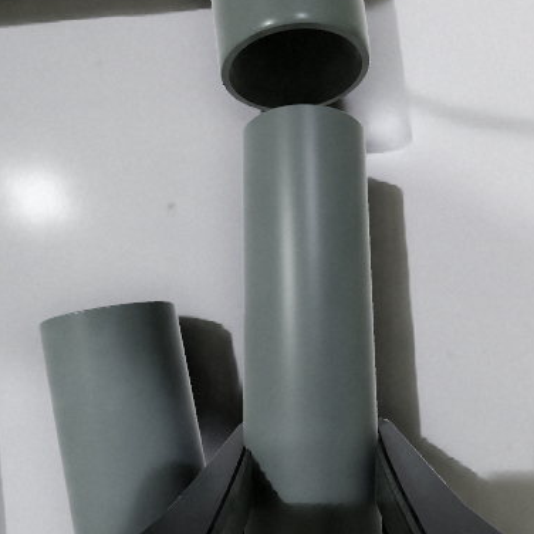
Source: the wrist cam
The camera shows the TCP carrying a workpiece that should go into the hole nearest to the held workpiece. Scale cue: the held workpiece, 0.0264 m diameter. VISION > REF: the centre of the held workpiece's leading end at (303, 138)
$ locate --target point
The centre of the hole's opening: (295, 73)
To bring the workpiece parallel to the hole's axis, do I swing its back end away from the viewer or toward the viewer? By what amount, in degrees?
Away, 4.1°

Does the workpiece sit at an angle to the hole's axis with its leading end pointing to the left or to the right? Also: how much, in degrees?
Right, 5.1°

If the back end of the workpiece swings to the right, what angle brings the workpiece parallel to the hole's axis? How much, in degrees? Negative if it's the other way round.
5.1

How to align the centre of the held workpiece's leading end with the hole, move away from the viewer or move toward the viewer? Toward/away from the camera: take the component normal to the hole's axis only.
Toward

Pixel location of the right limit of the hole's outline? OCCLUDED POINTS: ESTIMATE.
(360, 65)

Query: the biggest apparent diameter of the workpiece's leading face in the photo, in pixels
123 px

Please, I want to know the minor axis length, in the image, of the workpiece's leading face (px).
62 px

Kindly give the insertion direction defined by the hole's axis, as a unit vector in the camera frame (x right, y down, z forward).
[-0.12, -0.99, 0.06]

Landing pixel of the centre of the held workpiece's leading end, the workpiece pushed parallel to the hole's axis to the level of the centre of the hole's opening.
(296, 78)

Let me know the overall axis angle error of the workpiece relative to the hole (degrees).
6.5°
